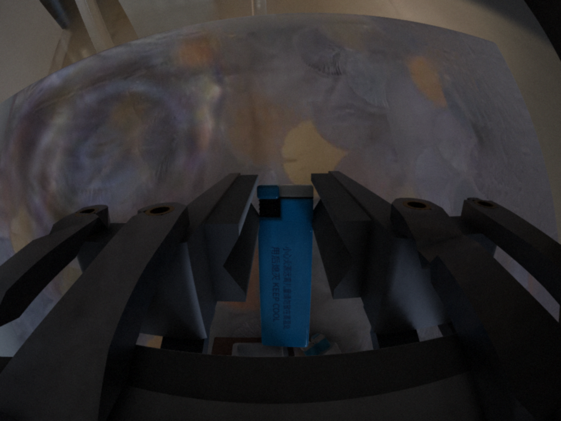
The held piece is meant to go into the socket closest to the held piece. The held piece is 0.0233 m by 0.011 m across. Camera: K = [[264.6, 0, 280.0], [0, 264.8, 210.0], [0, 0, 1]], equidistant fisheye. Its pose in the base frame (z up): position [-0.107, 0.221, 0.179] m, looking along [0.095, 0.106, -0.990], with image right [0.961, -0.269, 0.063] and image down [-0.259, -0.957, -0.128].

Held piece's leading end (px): (285, 341)
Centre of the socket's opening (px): (259, 351)
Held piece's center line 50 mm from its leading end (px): (285, 250)
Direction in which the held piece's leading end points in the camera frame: [0.00, 0.99, 0.15]
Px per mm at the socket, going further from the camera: 1.2
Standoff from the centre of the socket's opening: 8.4 mm
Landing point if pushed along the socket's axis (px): (285, 352)
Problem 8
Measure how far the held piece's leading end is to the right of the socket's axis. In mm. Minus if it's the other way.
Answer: 13.4
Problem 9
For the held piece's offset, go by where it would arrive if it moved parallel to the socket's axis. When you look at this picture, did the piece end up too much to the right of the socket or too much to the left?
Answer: right
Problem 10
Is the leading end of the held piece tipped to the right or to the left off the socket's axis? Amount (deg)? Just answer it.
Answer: 0°
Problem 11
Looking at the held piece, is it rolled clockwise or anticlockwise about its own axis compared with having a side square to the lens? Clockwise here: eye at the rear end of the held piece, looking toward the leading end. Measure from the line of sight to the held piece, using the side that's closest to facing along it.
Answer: Clockwise
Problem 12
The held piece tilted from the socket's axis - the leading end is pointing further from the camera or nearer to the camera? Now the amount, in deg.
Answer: Nearer, 4°
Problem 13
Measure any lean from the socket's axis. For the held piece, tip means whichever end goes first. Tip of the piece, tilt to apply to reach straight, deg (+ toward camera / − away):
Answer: -4°
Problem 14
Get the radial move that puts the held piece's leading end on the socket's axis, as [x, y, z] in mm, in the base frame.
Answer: [-12.8, 3.9, -1.5]
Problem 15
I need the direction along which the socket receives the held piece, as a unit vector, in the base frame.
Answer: [-0.23, -0.91, -0.35]
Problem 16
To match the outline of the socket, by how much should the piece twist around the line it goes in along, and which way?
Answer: Anticlockwise, 9°.
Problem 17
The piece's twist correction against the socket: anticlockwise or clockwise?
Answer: The twist correction is anticlockwise.
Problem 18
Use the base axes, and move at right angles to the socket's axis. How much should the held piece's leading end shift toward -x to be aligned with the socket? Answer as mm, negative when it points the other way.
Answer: 12.8
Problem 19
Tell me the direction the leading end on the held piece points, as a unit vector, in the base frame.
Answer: [-0.24, -0.93, -0.28]
